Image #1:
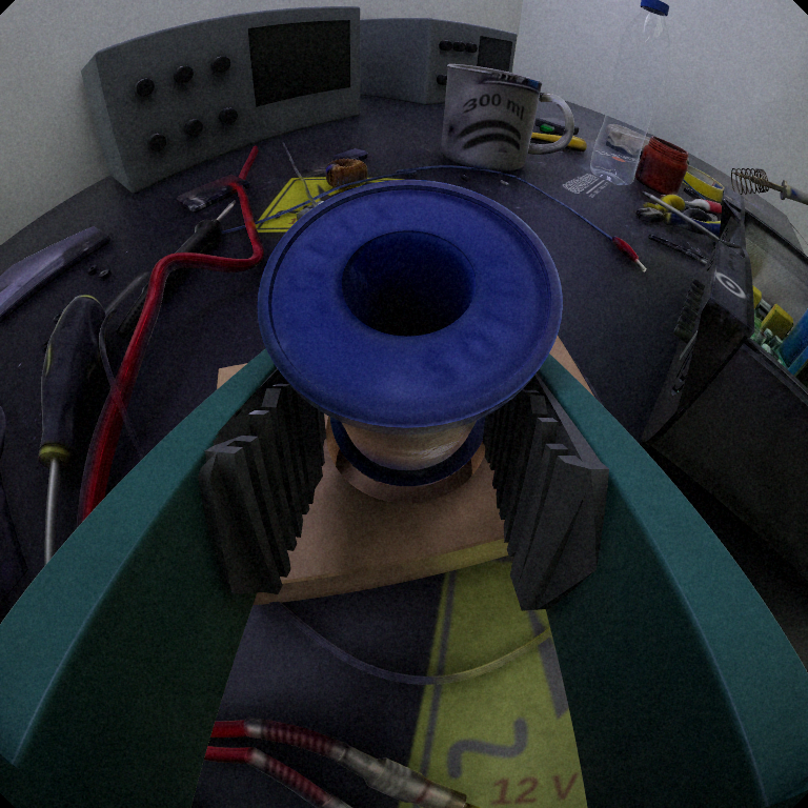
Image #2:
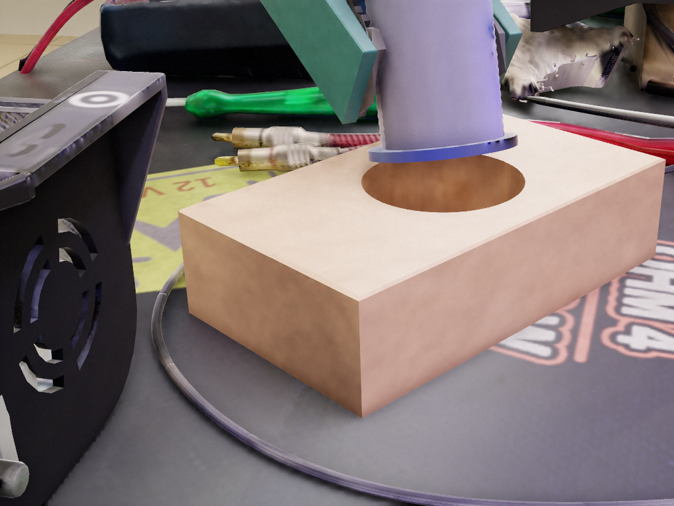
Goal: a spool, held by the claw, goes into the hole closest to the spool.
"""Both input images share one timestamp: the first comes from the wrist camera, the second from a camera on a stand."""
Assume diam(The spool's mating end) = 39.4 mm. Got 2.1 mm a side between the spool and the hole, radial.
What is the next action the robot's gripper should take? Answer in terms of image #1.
Swing the spool's top 15° away from the viewer, pivoting on its lower end. Then slide it straight in.
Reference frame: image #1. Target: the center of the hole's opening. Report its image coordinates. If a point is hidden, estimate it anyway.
(407, 427)
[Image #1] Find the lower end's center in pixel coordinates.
(409, 409)
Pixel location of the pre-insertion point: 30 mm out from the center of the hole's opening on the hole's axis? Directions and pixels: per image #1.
(413, 349)
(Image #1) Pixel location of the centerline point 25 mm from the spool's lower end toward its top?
(408, 366)
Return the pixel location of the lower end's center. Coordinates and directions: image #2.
(442, 151)
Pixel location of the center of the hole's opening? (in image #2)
(442, 179)
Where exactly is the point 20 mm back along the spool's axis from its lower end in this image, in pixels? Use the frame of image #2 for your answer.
(435, 74)
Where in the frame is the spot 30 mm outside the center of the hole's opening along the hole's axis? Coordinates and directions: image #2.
(443, 69)
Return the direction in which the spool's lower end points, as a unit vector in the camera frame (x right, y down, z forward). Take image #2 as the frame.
[0.11, 0.98, 0.19]
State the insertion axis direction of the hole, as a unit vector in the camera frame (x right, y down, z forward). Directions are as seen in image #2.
[0.03, 0.90, 0.44]
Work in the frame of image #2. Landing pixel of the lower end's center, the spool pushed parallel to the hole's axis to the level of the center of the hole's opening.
(442, 179)
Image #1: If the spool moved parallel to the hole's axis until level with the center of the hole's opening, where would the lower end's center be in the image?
(407, 426)
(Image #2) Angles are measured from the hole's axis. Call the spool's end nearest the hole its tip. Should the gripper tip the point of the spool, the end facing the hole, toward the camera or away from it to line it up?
Away from it
